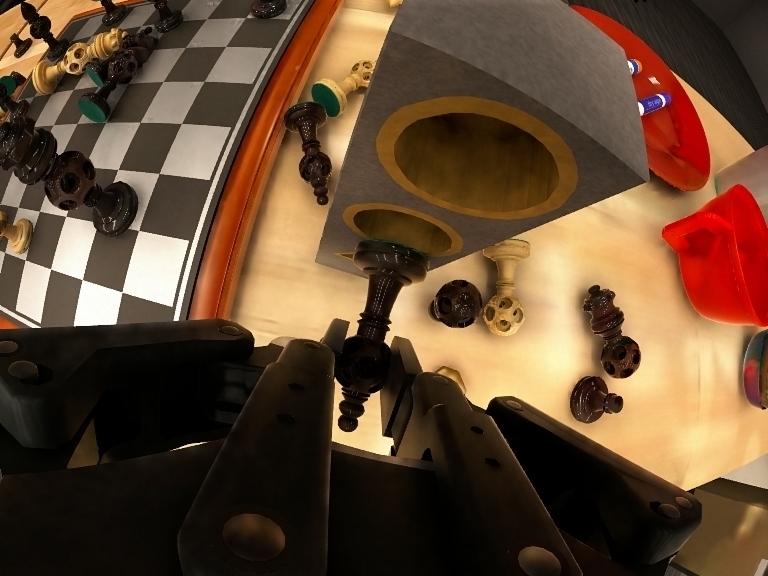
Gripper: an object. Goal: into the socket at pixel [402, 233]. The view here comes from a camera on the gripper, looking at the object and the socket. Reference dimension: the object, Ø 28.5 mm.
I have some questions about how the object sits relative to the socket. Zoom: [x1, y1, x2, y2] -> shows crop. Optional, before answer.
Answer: [200, 100, 570, 470]
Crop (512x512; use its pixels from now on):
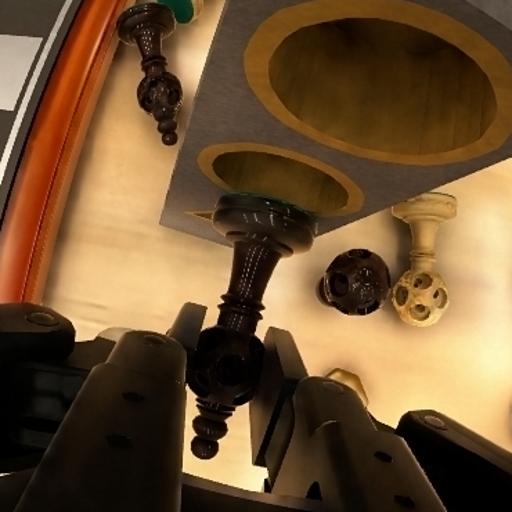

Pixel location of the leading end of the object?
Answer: [268, 211]

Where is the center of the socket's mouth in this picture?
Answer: [279, 184]

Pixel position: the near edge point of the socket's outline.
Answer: [287, 157]

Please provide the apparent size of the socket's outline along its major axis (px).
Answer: 140

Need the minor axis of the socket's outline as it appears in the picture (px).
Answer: 49

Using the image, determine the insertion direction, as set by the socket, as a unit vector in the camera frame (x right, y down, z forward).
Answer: [0.26, -0.95, 0.17]

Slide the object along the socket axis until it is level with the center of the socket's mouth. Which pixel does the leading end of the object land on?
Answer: [270, 204]

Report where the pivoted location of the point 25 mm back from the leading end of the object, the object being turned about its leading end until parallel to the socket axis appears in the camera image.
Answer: [244, 301]

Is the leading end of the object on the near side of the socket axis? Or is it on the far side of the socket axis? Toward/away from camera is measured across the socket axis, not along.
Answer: Far side

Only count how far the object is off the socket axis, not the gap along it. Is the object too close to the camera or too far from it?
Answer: Too far
